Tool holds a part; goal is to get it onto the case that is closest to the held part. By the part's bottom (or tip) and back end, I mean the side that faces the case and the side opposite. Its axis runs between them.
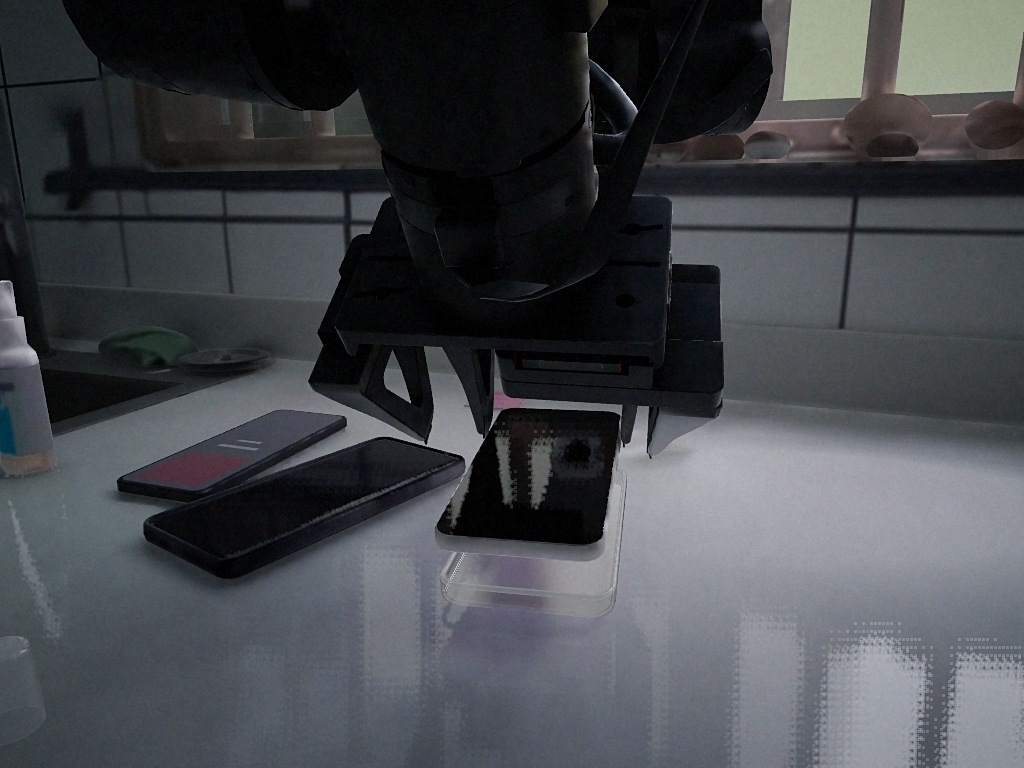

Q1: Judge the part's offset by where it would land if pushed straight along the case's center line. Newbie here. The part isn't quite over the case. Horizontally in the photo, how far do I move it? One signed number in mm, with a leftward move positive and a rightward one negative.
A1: -2.6 mm
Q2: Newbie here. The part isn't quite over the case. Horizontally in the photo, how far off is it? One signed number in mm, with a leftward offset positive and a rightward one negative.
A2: +2.6 mm
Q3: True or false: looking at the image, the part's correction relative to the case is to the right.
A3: True
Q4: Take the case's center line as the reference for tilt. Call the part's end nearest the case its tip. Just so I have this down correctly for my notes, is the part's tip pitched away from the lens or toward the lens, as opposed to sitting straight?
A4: Away
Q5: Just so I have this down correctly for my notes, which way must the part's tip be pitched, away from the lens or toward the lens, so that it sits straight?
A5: Toward
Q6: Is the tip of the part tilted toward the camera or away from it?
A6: away
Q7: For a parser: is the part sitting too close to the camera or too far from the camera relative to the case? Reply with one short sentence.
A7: It is too close to the camera.
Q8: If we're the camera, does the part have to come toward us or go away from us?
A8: away from us
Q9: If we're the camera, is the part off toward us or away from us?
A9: toward us
